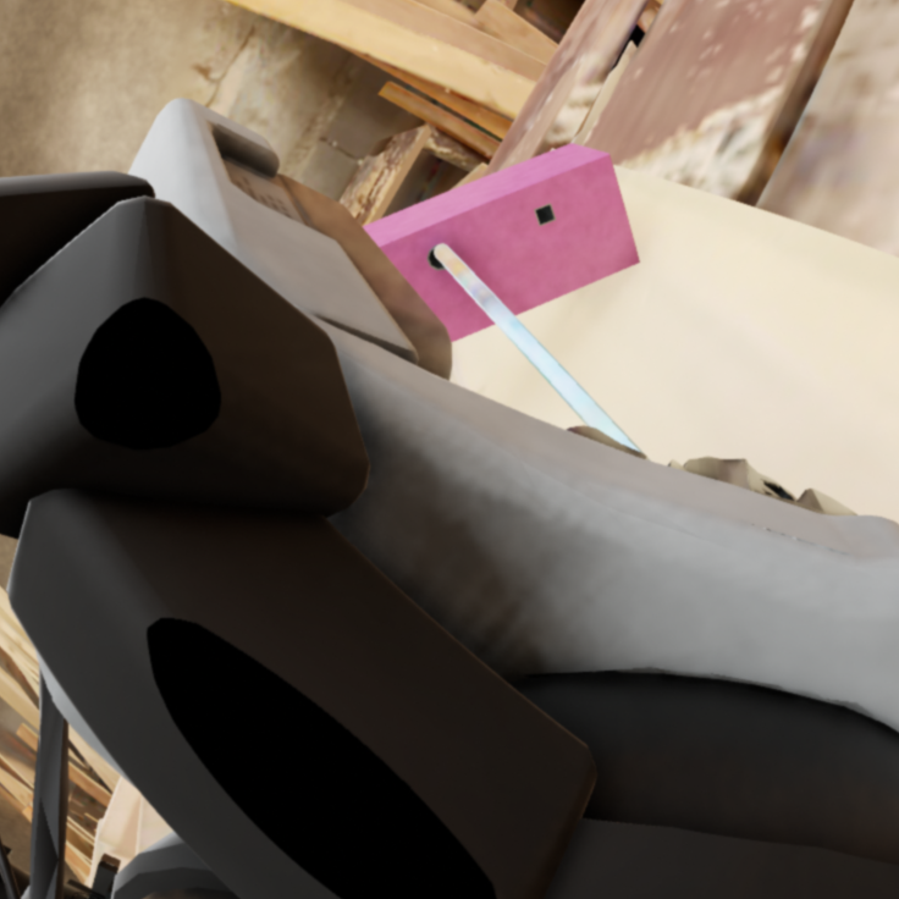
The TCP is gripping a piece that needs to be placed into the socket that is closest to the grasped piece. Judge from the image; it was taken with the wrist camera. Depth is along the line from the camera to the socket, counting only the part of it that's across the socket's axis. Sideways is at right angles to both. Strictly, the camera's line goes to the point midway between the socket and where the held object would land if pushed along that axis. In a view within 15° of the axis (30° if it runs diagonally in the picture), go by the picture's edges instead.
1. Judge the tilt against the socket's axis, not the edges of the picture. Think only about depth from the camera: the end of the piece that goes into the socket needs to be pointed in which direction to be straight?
Away from the camera
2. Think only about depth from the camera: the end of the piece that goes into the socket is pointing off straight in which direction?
Toward the camera
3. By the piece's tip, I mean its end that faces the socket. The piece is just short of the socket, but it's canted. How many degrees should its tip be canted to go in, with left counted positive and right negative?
-6°
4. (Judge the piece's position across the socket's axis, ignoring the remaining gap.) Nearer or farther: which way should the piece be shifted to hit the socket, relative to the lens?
Farther
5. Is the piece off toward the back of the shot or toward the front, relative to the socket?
Toward the front
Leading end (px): (440, 249)
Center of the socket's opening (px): (440, 257)
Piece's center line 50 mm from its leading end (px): (490, 303)
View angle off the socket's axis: 18°
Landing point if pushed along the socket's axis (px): (439, 248)
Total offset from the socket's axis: 3.6 mm
